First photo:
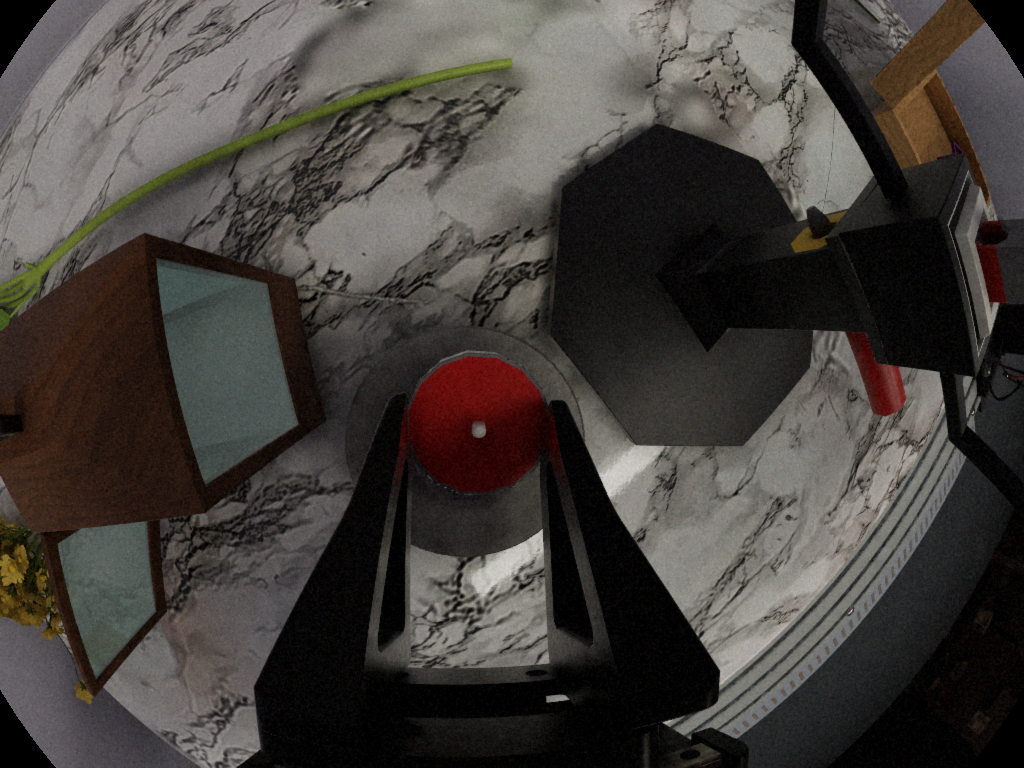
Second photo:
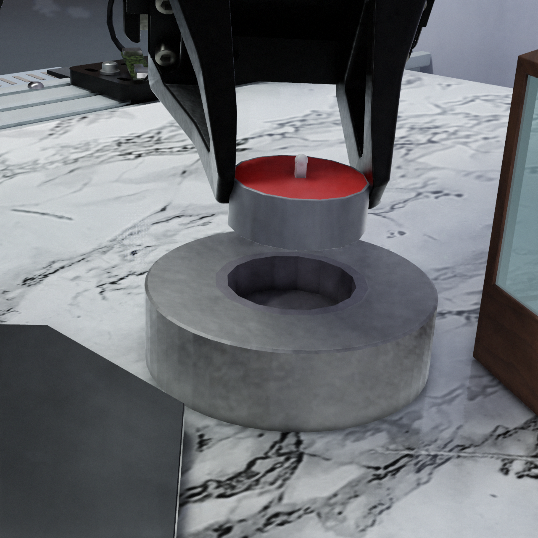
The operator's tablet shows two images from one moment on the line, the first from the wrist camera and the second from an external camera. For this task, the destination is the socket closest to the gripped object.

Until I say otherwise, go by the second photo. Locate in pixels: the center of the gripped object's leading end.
(296, 223)
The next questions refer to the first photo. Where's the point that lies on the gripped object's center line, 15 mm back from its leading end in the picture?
(478, 427)
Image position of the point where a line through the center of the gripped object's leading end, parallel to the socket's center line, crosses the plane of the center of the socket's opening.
(472, 401)
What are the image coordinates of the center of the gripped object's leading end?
(476, 416)
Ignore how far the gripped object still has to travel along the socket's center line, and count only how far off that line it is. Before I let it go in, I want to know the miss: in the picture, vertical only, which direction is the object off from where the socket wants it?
Up
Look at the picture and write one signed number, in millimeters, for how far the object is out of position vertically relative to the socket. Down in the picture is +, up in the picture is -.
-18 mm
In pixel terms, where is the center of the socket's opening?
(465, 450)
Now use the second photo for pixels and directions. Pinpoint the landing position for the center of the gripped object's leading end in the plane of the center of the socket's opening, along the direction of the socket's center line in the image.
(291, 307)
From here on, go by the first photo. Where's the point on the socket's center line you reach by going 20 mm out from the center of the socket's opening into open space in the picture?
(467, 468)
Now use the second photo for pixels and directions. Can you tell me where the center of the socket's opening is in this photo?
(291, 281)
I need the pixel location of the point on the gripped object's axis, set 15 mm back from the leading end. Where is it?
(300, 172)
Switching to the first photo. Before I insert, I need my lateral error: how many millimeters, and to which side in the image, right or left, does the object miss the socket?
3 mm, right
